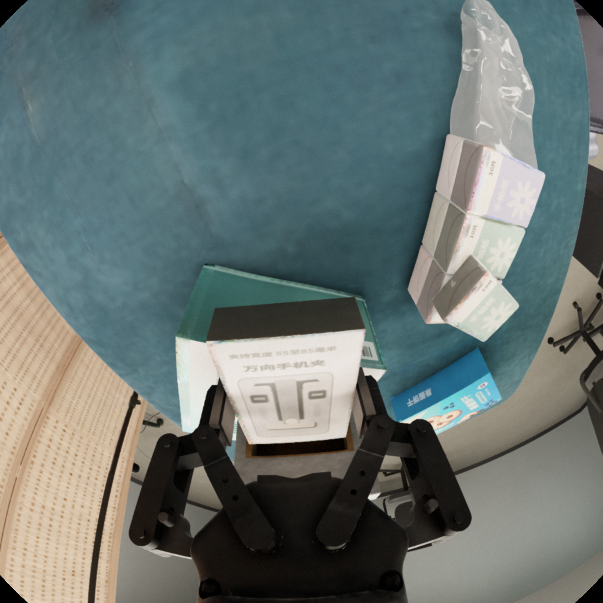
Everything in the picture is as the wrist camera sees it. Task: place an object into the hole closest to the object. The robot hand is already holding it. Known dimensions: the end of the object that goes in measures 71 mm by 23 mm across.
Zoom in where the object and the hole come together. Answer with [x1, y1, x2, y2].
[200, 280, 440, 520]
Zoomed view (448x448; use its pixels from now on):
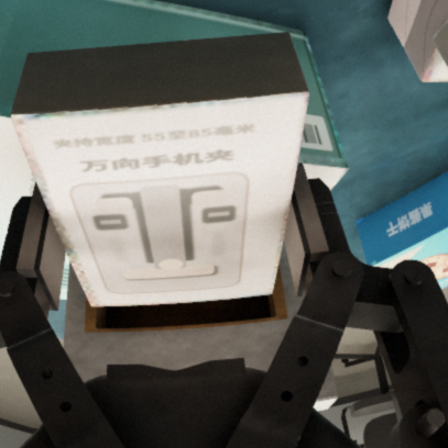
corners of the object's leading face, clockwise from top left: [93, 257], [264, 244], [272, 294], [90, 307]
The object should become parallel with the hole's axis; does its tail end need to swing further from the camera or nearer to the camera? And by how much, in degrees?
nearer, 1.0°
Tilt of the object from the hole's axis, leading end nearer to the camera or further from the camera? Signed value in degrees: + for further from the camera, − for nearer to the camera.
-1.0
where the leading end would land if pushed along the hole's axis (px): [181, 287]
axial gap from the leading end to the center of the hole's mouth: 10 mm
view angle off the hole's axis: 22.7°
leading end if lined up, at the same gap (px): [181, 288]
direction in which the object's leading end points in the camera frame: [0.06, 0.78, 0.62]
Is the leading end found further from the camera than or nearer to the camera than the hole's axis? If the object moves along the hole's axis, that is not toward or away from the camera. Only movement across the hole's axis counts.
further
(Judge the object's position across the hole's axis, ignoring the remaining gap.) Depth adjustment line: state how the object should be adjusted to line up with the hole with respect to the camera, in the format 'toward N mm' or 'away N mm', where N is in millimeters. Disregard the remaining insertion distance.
toward 5 mm
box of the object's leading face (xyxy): [90, 244, 272, 307]
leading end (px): [179, 277]
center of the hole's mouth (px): [183, 298]
